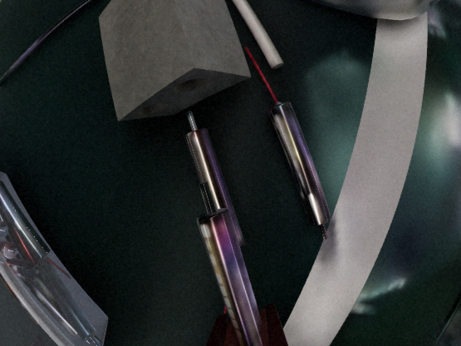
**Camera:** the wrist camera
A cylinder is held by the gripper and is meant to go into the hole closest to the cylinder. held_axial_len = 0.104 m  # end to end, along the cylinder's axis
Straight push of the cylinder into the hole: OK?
Not yet. Tilt the cylinder's rear end 4° farther from the camera, pivoting on its leading end. Shift the cylinder 5.1 mm right and 3.7 mm farther from the camera. Then slide it straight in.

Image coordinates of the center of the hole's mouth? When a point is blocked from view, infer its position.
(191, 85)

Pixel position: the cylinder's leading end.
(203, 182)

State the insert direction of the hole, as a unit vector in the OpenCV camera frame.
[-0.27, -0.95, -0.17]

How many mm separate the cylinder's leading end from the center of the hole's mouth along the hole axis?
33.6 mm

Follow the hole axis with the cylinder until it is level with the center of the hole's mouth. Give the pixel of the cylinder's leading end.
(175, 86)
